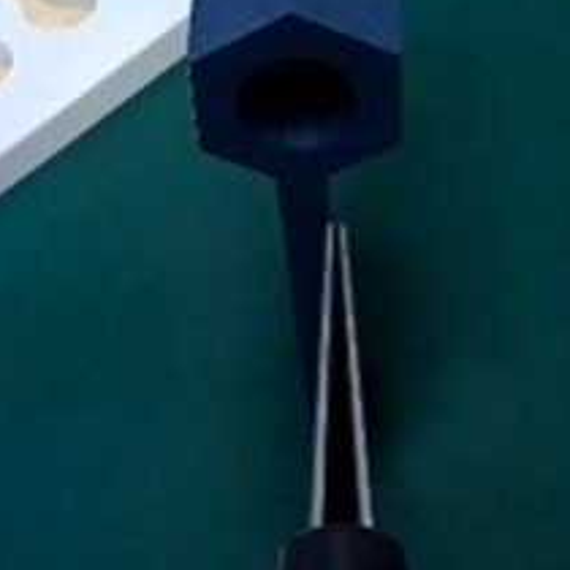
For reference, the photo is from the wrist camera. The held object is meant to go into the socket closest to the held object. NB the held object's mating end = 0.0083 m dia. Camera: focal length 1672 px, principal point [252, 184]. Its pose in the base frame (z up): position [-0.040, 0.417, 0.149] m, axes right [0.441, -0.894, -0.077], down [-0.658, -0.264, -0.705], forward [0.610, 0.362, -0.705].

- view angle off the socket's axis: 42°
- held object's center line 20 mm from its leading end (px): [342, 503]
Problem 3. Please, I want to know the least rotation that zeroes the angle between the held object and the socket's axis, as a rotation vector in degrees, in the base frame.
[-8, 16, 0]
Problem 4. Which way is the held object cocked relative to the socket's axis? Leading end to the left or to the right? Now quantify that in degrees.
left, 1°
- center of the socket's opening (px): [296, 104]
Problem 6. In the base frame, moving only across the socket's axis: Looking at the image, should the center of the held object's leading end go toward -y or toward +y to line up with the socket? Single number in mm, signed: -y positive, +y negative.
-3
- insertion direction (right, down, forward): [0.03, -0.71, 0.71]
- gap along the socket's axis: 13 mm
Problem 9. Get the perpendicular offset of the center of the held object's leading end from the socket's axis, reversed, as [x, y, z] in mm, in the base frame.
[-1.2, 2.7, -0.5]
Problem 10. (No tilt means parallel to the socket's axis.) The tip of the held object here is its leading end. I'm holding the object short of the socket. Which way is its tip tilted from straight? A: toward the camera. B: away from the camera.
A
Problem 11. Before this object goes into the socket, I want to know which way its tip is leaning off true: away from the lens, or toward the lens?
Toward the lens
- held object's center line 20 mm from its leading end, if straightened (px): [339, 459]
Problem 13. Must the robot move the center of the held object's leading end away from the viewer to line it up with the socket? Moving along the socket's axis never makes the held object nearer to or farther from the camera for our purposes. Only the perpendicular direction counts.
yes
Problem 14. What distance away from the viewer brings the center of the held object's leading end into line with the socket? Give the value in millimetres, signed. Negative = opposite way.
1
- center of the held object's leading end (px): [337, 224]
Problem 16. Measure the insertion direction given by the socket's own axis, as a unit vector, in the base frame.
[0.91, 0.42, 0.00]
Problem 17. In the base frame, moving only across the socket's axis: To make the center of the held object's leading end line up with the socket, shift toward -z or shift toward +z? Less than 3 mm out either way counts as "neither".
neither
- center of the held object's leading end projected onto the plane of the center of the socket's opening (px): [335, 98]
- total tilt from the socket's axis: 18°
